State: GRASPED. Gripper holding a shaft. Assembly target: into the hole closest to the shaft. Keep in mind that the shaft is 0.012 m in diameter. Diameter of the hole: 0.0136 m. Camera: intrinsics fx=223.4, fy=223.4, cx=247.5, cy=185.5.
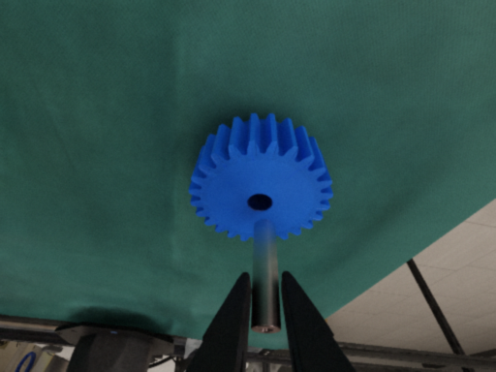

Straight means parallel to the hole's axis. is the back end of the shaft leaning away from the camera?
yes
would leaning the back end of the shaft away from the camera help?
no
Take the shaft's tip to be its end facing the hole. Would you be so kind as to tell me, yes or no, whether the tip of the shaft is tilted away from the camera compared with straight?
No
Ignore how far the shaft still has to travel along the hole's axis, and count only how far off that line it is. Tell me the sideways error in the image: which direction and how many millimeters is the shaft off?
Right, 2.6 mm
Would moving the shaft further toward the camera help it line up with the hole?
Yes
